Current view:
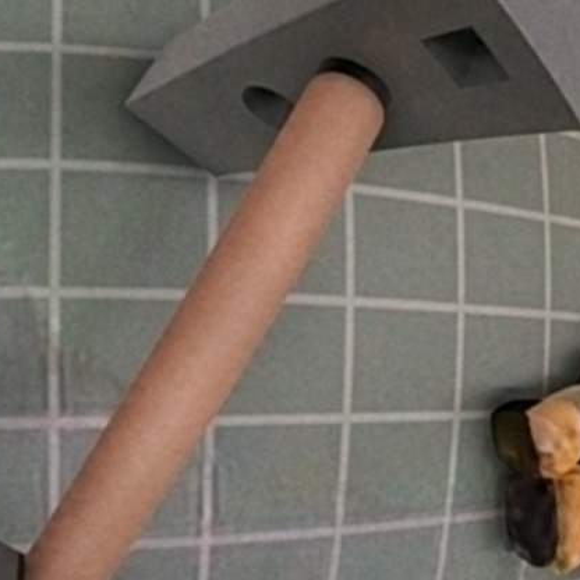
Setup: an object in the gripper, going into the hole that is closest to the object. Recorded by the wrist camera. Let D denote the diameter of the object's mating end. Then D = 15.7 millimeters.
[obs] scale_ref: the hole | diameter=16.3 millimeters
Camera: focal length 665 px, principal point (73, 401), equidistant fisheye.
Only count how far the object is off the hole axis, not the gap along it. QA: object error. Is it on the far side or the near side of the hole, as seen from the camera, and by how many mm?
Near side, 2 mm
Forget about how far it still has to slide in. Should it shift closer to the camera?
No
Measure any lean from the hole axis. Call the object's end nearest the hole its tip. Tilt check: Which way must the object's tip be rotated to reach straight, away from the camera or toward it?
The tip must be rotated 5° away from the camera.
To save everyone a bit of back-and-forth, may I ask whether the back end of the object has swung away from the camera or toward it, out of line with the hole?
Away
